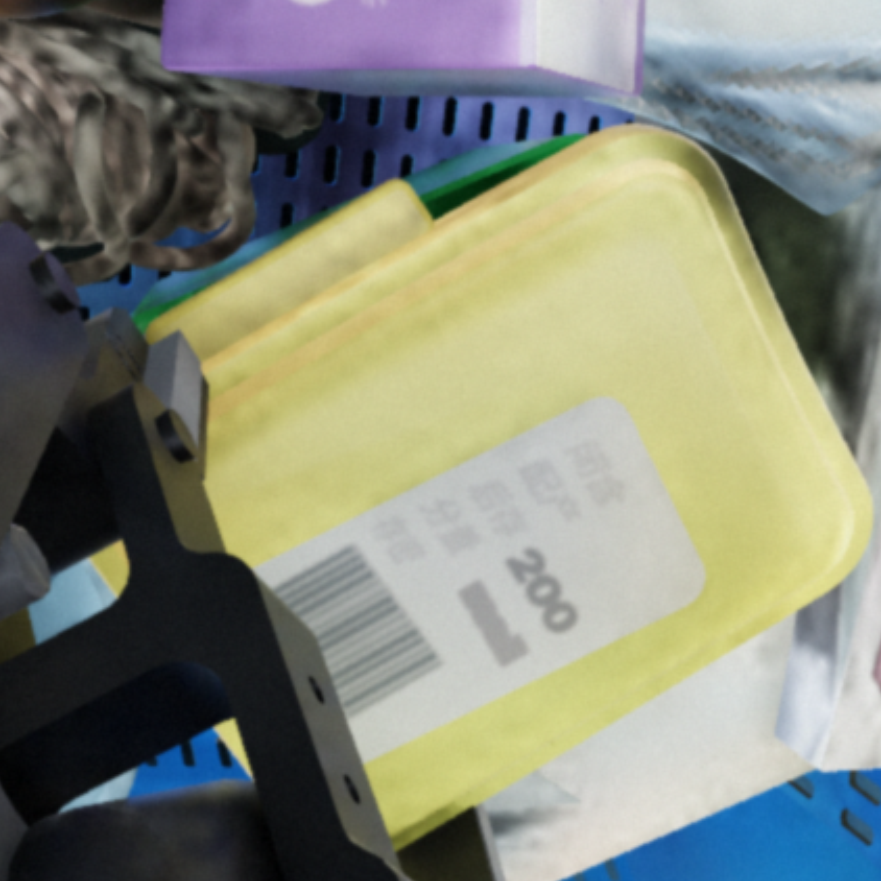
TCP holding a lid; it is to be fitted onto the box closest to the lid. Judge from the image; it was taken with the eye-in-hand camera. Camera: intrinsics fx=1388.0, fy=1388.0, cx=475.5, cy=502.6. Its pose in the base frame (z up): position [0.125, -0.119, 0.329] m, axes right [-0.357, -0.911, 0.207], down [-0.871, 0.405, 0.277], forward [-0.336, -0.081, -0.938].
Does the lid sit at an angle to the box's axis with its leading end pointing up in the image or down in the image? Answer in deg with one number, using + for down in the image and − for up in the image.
-4
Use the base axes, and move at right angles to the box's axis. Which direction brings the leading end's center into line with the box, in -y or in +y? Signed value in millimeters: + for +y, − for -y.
-0.6
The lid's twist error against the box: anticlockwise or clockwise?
The twist error is anticlockwise.
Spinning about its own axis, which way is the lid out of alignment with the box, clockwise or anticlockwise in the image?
It's out anticlockwise.
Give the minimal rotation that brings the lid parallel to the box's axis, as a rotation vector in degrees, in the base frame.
[-1, 5, 0]
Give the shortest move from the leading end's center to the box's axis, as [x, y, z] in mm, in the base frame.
[-1.1, -0.6, 0.0]
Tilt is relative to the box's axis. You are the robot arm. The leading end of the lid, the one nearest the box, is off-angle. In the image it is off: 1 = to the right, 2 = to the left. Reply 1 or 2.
2
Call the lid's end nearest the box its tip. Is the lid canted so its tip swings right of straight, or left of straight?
Left
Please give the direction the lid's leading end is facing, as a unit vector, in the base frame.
[0.08, 0.02, -1.00]
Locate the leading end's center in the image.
(478,481)
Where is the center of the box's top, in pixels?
(436,425)
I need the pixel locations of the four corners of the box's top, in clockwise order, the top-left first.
(83,335), (612,111), (743,503), (272,716)
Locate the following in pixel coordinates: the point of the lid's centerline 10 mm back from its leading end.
(499,507)
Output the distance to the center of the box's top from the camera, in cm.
21.4 cm
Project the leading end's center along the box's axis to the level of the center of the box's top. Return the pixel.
(430,420)
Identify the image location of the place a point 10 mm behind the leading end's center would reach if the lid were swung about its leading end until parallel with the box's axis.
(495,502)
